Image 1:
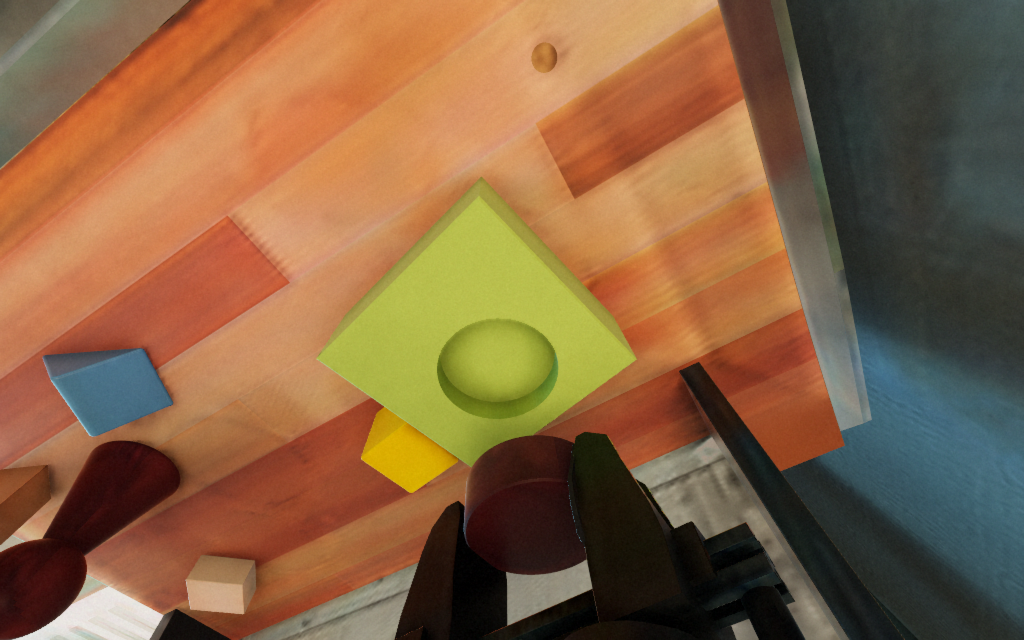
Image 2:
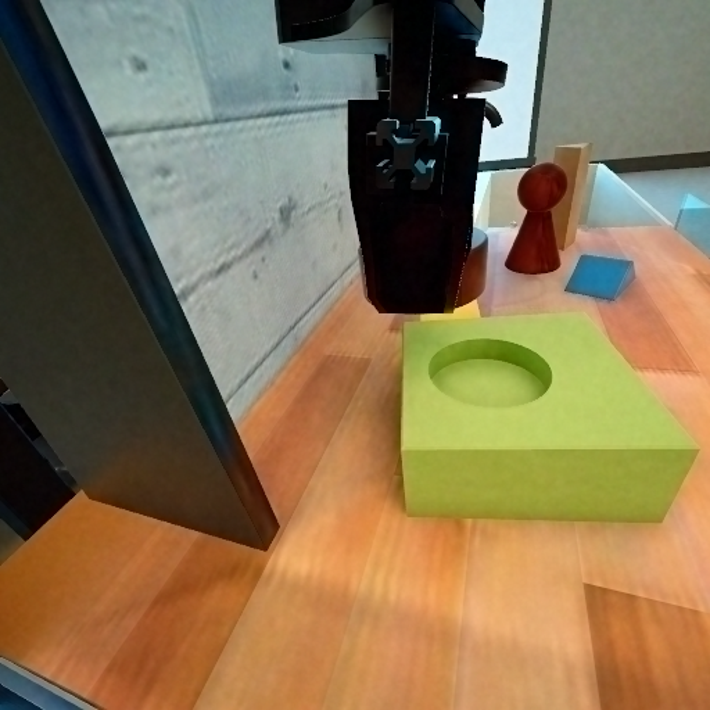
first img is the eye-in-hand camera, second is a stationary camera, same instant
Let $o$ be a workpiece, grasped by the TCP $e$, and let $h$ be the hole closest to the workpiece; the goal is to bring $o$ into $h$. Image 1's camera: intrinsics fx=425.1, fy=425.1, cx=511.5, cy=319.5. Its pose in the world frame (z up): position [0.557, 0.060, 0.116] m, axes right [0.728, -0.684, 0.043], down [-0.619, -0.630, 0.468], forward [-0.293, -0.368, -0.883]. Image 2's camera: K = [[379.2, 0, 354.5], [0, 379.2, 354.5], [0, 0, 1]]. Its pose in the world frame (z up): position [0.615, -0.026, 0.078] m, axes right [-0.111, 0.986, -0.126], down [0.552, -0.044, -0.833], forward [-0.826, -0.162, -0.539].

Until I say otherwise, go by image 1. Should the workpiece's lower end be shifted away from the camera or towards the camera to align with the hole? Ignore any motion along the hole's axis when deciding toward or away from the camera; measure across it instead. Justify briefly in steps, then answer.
Image 1: leading end at (532, 483), hole at (498, 372)
Image 2: leading end at (422, 287), hole at (487, 369)
Let g be the gap along the axis, d the offset away from image 1's camera, and s the offset to the right in image 1
s ≈ 8.7 mm
In image 1 it looks 34.2 mm out along the axis: 0.57 g + 0.82 d - 0.04 s = 34.2
In image 2 it looks 25.8 mm out along the axis: 0.82 g + 0.27 d - 0.51 s = 25.8
Solving: g = 29.8 mm, d = 21.4 mm
Answer: towards
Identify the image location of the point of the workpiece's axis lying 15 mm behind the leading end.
(537, 527)
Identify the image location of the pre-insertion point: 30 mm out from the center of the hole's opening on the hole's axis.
(499, 432)
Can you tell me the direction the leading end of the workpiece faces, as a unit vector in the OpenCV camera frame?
[-0.05, -0.47, 0.88]
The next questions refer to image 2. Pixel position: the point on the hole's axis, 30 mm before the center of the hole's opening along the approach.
(493, 292)
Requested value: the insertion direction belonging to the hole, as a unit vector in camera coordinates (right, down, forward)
[0.13, 0.83, 0.54]
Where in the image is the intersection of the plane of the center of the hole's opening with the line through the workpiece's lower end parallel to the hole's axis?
(425, 360)
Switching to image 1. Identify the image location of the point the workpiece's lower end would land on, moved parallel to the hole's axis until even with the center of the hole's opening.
(525, 417)
